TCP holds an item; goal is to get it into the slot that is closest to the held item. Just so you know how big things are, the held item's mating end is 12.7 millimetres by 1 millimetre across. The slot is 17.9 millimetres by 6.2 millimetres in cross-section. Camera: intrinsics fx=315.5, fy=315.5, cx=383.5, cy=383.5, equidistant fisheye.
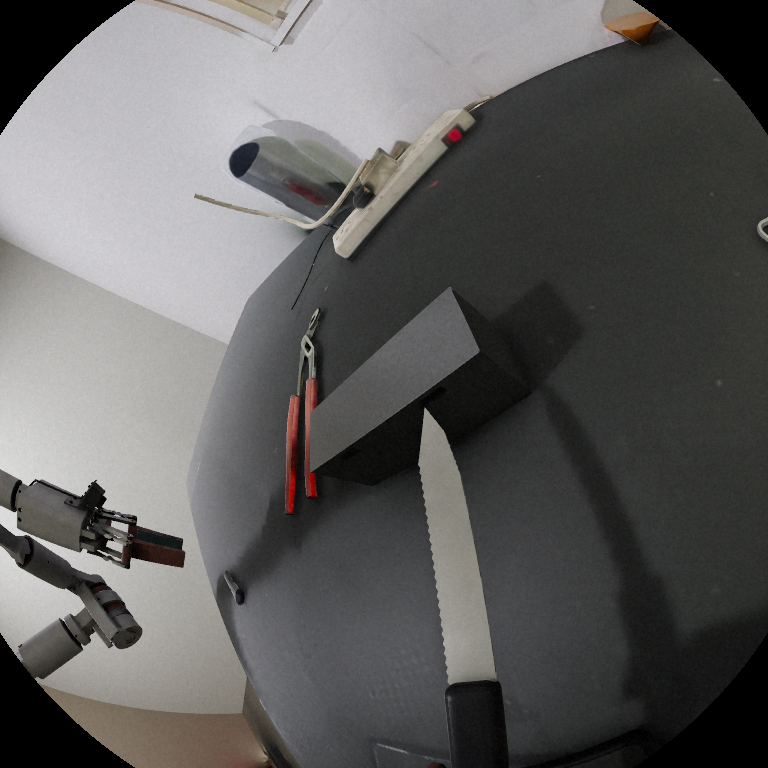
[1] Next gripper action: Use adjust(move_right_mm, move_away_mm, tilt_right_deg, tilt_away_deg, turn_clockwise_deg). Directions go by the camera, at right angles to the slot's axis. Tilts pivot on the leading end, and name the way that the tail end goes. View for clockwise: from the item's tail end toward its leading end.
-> adjust(3.0, 3.7, 2, 4, -15)

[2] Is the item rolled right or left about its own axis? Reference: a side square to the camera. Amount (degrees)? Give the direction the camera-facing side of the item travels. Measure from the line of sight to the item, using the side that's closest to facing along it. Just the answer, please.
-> 22 degrees left

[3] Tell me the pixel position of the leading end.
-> (425, 407)

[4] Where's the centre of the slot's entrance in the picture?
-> (430, 399)

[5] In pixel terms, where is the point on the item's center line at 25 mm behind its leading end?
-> (435, 458)

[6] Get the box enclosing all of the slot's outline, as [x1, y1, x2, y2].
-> [411, 386, 449, 411]

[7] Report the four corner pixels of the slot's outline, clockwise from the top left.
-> (411, 407), (440, 386), (449, 391), (420, 411)

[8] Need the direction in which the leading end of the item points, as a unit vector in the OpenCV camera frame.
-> [-0.08, -0.74, 0.67]

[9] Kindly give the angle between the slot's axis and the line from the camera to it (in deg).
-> 56

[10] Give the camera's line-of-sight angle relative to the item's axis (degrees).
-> 53

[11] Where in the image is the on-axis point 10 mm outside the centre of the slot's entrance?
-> (435, 417)

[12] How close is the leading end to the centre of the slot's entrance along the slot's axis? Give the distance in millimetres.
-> 6.2 mm

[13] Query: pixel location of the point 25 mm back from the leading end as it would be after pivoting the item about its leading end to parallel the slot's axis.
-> (437, 460)

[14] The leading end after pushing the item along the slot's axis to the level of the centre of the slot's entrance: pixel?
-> (422, 396)

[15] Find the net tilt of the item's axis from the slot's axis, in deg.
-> 4
